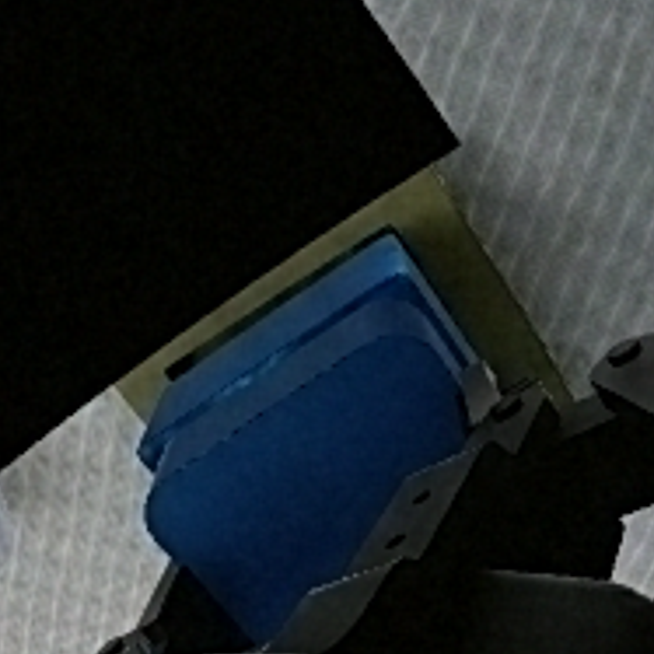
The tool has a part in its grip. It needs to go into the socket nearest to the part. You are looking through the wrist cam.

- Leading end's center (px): (353, 422)
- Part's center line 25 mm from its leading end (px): (356, 466)
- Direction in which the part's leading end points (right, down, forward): [0.00, -0.47, 0.88]
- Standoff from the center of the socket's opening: 11.0 mm
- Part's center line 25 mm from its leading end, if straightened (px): (352, 469)
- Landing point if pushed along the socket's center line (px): (353, 404)

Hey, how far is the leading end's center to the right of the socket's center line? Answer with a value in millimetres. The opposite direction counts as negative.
+0.9

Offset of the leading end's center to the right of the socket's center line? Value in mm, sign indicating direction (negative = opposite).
+0.9

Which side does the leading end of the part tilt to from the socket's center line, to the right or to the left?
Left

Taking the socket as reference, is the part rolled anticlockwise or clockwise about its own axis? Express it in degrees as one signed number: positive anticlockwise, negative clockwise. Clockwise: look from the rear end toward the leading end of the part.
+1

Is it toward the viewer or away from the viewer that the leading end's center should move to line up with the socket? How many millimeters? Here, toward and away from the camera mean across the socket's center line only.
Away, 0.4 mm
